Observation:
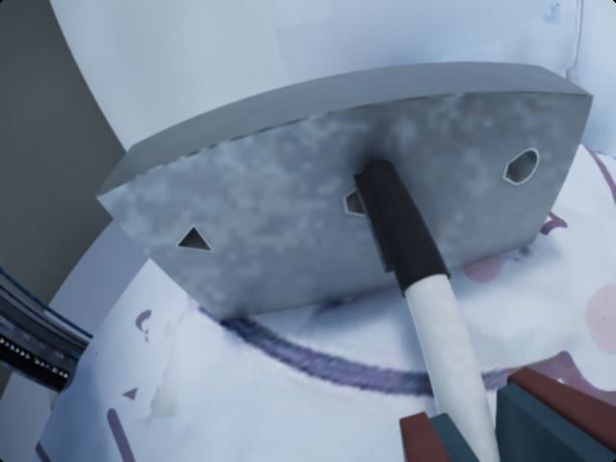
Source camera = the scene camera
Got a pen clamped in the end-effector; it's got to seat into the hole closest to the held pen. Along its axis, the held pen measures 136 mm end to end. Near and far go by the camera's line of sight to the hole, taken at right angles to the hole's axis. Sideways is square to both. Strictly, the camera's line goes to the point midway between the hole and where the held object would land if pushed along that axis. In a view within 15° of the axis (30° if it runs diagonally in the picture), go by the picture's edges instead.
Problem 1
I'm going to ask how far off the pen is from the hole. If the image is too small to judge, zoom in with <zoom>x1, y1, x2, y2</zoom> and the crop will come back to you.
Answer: <zoom>200, 50, 530, 380</zoom>
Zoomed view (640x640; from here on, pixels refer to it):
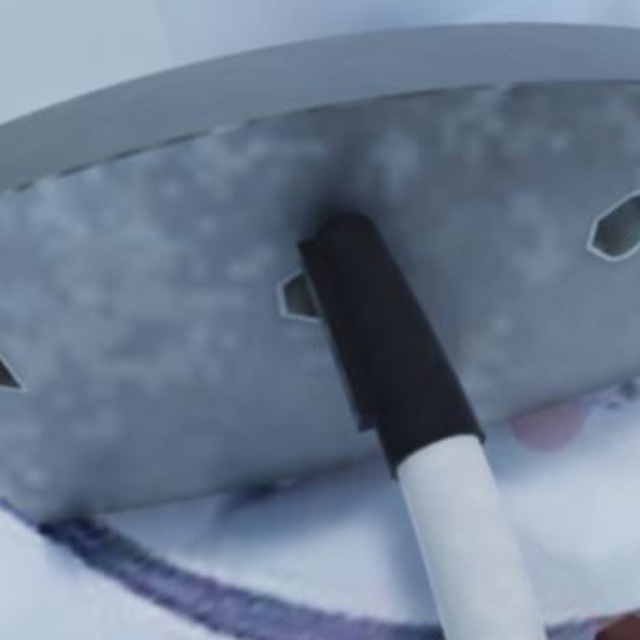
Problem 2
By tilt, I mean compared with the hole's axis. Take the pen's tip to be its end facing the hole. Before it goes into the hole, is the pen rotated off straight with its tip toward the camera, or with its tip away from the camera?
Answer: It's rotated with its tip toward the camera.
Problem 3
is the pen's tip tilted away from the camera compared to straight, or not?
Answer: no
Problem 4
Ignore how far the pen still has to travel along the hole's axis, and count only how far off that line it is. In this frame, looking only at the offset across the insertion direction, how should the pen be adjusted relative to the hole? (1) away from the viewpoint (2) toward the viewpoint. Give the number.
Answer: 1
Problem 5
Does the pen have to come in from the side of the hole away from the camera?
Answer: No
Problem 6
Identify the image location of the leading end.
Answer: [337, 238]
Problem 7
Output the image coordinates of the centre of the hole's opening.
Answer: [336, 288]
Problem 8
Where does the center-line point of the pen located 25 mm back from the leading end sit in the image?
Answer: [402, 387]
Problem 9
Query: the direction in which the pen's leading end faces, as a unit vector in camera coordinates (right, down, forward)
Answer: [-0.14, -0.79, 0.60]
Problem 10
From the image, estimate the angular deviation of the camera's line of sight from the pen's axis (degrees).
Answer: 45
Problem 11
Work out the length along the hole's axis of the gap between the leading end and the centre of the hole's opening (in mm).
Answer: 1.9
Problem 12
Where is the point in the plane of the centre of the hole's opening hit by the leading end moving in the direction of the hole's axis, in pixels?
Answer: [333, 231]
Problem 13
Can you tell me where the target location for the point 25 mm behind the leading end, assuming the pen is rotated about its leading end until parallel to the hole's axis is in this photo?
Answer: [400, 374]
